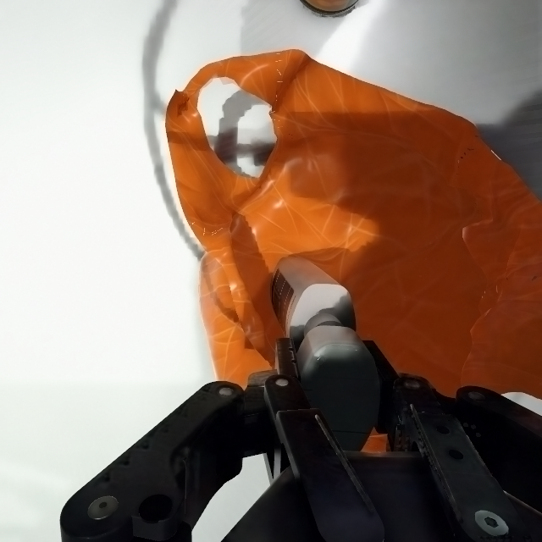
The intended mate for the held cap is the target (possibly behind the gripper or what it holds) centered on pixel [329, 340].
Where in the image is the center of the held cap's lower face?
[328, 377]
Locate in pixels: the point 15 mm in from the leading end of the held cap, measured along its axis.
[335, 397]
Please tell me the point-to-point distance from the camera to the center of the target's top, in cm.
16.7 cm
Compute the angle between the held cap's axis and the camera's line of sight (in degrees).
29
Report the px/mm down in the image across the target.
2.2
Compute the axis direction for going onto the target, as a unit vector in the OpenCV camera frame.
[-0.10, -0.17, 0.98]
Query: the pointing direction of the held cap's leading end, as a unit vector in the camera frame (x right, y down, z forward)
[-0.03, -0.20, 0.98]
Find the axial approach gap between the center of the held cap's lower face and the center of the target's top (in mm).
9.3
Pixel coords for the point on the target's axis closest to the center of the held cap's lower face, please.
[335, 348]
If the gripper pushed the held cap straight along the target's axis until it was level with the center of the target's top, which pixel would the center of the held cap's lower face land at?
[323, 368]
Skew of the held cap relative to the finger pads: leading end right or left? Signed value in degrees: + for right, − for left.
0
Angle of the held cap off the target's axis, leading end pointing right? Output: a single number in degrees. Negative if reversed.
4
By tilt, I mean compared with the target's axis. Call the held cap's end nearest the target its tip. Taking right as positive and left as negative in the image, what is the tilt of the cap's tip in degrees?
4°
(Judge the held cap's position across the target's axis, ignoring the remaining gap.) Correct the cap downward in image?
No
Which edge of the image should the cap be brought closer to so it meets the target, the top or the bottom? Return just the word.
top
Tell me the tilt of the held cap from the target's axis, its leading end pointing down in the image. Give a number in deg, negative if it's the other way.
-2
